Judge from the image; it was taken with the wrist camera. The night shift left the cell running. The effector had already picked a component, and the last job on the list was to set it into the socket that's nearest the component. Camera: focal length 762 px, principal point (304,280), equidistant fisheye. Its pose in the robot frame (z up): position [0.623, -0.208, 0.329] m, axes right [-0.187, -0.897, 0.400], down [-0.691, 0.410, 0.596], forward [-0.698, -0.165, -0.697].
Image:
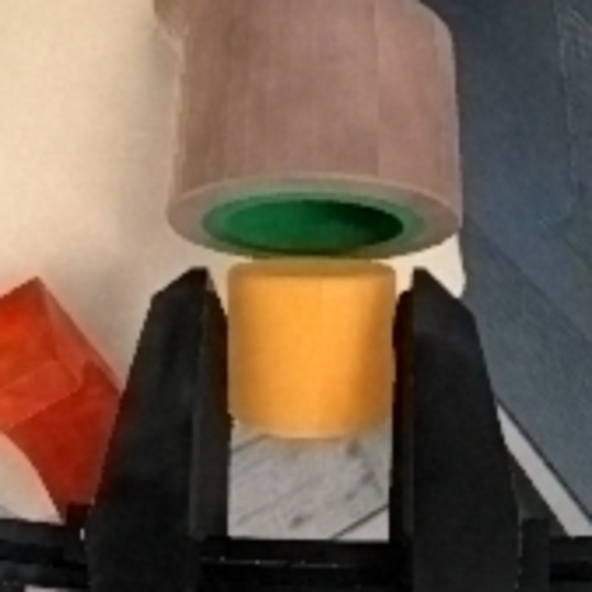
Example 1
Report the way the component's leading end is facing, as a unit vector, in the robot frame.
[0.78, -0.38, -0.49]
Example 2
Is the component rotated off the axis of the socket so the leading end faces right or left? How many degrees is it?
left, 1°
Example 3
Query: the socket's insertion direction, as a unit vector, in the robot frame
[0.52, -0.45, -0.73]
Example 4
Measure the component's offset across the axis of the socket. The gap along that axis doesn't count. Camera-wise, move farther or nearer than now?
Nearer
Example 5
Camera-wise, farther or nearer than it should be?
Farther
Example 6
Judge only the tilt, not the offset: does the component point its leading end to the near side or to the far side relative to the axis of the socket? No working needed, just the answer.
near side
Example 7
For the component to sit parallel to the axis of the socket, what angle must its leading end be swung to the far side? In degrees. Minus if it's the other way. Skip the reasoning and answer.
21
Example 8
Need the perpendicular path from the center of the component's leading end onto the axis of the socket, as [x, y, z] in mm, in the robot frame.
[3.9, 0.1, 2.7]
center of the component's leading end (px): (311,265)
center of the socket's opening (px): (313,228)
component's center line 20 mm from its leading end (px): (311,385)
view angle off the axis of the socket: 73°
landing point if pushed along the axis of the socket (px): (311,236)
